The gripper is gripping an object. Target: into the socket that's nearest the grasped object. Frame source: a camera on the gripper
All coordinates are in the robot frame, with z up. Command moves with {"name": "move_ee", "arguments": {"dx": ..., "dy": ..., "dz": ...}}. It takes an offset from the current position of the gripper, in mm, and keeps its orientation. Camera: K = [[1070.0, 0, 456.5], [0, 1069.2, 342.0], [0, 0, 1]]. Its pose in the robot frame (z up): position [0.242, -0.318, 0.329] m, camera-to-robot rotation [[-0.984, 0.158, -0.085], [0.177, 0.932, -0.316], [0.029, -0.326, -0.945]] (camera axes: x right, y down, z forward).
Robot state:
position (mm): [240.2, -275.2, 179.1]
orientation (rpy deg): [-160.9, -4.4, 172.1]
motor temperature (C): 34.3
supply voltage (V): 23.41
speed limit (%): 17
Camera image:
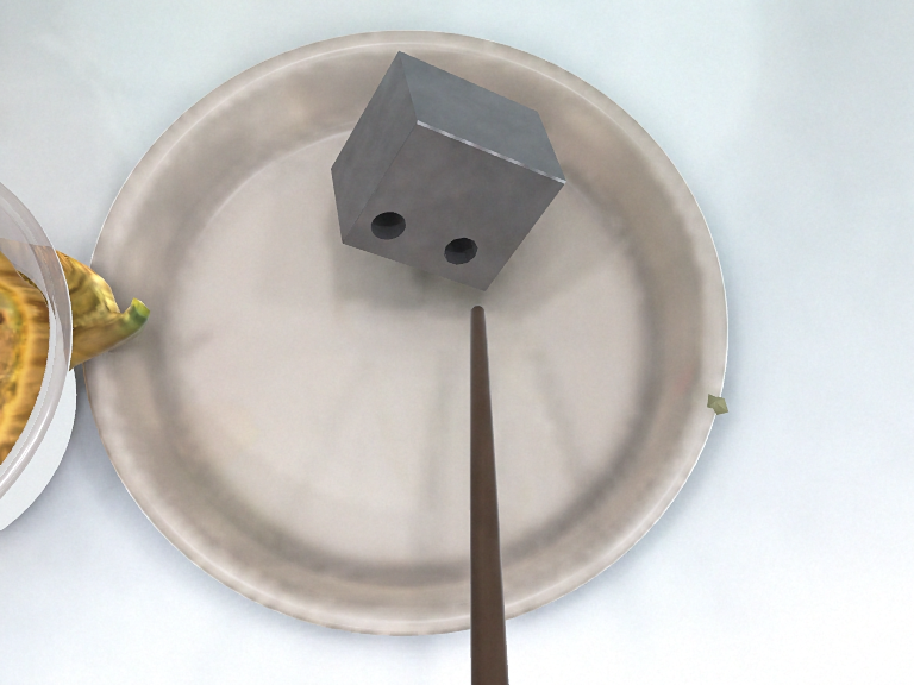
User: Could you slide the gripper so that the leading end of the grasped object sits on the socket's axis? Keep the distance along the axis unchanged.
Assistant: {"name": "move_ee", "arguments": {"dx": 0.6, "dy": -0.8, "dz": 1.5}}
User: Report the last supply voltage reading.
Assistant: 23.41 V
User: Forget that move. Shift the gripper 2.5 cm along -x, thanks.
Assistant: {"name": "move_ee", "arguments": {"dx": -25.0, "dy": 0.0, "dz": 0.0}}
